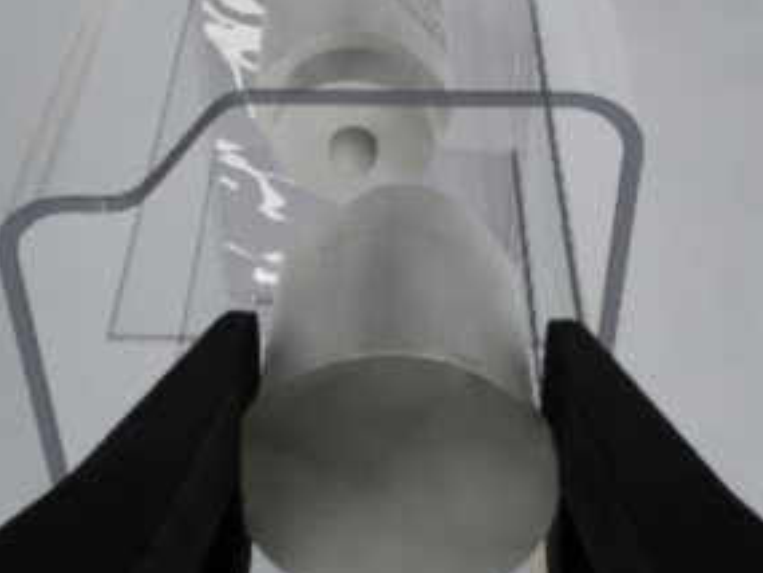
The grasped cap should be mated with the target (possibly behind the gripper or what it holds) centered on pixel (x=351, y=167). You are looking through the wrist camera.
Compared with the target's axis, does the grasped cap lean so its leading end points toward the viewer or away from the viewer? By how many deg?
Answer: away, 12°
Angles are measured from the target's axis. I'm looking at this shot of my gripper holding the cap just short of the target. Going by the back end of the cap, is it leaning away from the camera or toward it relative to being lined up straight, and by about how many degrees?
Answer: Toward the camera, 12°
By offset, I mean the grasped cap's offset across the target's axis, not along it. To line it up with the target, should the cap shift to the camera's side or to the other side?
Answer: the other side
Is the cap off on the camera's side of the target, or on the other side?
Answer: the camera's side
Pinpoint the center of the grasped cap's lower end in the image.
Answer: [397, 288]
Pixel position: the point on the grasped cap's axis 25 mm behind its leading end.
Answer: [394, 477]
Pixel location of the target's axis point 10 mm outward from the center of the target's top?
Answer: [348, 232]
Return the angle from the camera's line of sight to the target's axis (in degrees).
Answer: 43°
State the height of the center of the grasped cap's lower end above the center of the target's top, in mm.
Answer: 20 mm
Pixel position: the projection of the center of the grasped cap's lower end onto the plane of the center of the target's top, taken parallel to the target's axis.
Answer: [398, 152]
